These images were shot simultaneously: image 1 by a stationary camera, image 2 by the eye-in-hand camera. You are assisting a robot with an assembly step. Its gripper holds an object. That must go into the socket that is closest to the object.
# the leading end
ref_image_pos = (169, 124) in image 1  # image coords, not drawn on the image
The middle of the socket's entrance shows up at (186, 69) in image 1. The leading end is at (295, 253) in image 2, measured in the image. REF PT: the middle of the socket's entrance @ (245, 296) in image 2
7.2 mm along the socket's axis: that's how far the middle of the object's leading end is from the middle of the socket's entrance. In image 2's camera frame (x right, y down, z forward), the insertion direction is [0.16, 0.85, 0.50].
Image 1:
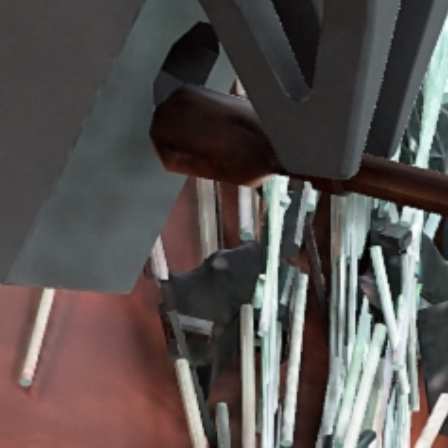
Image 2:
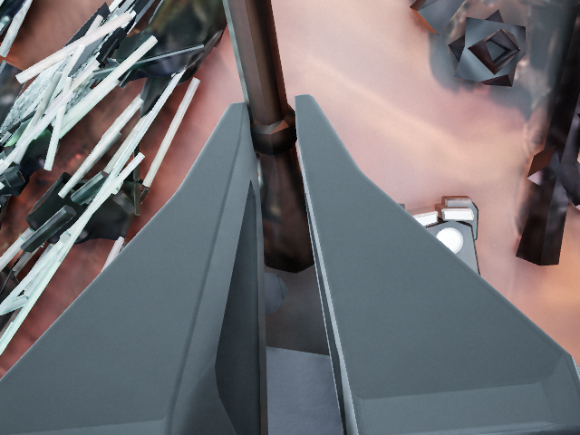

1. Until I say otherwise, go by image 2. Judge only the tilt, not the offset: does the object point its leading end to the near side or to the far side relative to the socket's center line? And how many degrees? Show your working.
If it were straight, the object would be seen about 57° from end-on
It's seen about 41° from end-on
Its tail end leans 57 - 41 = 16° to the near side, so its leading end points to the far side
Final answer: 16 deg to the far side
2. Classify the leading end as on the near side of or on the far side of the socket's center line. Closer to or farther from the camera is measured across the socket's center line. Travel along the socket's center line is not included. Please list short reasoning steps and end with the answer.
Image 2: leading end at (295, 253), socket at (245, 296)
Image 1: leading end at (169, 124), socket at (186, 69)
Let g be the gap along the axis, d the offset away from image 2's camera, and s the offset to the right in image 2
s ≈ 13.4 mm
In image 2 it looks 6.8 mm out along the axis: 0.81 g + 0.58 d - 0.03 s = 6.8
In image 1 it looks 10.3 mm across the axis (down is positive): 0.78 d + 0.63 s = 10.3
Solving: g = 7.2 mm, d = 2.4 mm
Final answer: far side
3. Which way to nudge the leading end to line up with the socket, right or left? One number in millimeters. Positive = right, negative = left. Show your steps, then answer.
Leading end at (295, 253), socket at (245, 296)
Gap along the axis ≈ 7.2 mm
Pushed straight in, it lands at (300, 278)
Its miss has a component of 56.8 px right
Scale that way ≈ 4.22 px/mm
Offset = 56.8 / 4.22 = 13.5 mm
Final answer: -13.5
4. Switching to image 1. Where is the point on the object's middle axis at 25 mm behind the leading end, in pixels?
(279, 152)
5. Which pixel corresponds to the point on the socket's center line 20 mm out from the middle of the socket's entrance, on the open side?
(270, 117)
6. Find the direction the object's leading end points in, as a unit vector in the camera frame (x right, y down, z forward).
[-0.81, -0.18, 0.56]
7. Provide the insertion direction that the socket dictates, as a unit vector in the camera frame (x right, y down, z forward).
[-0.79, -0.43, 0.44]
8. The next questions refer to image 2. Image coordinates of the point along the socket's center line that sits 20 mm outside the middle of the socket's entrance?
(228, 223)
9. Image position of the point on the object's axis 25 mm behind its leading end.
(280, 175)
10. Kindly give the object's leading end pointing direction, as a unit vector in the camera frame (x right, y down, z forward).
[0.13, 0.68, 0.72]
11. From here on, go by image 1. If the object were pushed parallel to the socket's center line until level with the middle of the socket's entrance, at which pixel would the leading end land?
(139, 106)
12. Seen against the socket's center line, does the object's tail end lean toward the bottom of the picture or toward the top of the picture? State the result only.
up
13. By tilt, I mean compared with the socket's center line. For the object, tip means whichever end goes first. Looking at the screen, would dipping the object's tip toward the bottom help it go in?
No
